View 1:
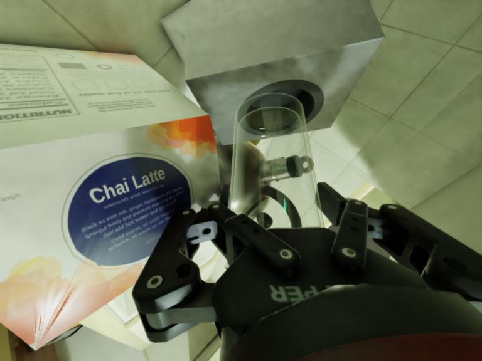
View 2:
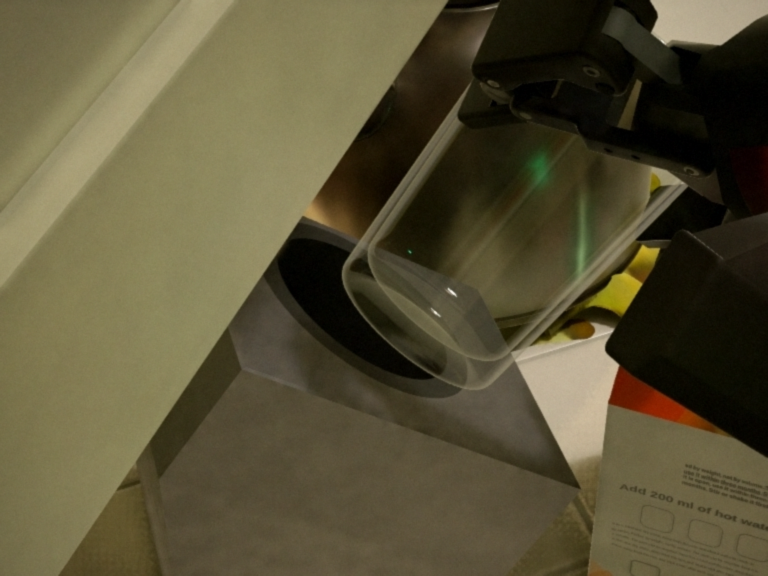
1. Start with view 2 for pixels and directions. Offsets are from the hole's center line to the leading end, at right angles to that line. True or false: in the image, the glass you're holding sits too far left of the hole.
False

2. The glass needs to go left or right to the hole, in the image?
Left

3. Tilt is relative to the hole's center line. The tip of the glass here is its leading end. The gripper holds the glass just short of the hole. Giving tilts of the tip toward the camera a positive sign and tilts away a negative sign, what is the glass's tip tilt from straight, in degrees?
+6°

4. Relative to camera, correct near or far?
Far

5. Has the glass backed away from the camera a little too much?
No
